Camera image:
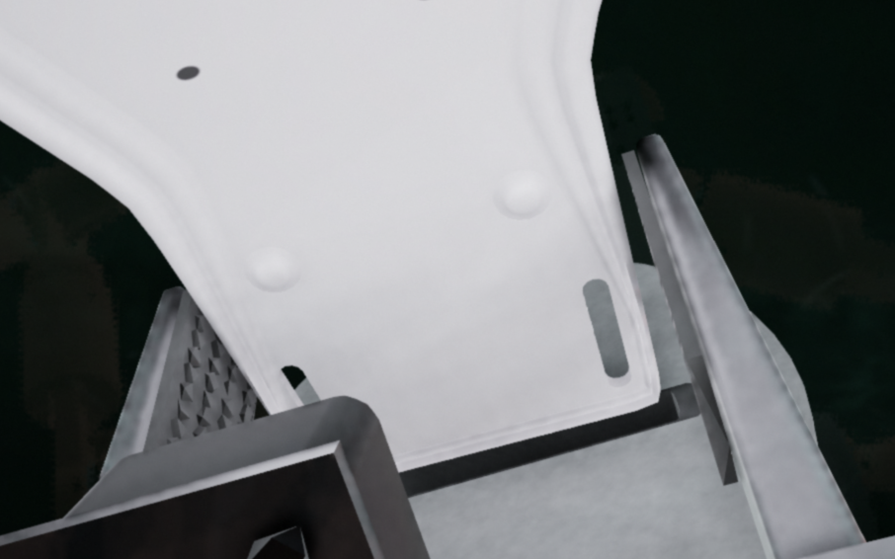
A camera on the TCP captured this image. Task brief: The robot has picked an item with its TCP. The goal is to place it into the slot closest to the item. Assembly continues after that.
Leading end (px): x=487, y=438
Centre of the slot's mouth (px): x=497, y=454
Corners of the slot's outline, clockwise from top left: x=327, y=487, x=672, y=388, x=682, y=418, x=326, y=519
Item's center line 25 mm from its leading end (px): x=445, y=342
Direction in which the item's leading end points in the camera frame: [0.32, 0.74, 0.59]
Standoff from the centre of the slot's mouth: 7.2 mm
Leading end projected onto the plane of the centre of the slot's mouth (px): x=499, y=463
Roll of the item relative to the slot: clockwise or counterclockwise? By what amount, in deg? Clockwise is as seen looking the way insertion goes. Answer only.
1° clockwise
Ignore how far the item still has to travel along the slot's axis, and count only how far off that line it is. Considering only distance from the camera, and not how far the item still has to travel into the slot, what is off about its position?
It is too close to the camera
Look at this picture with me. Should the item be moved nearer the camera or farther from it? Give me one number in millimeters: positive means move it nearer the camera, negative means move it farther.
-2.3 mm
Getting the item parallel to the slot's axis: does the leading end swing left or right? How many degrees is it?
0°
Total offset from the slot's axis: 2.4 mm
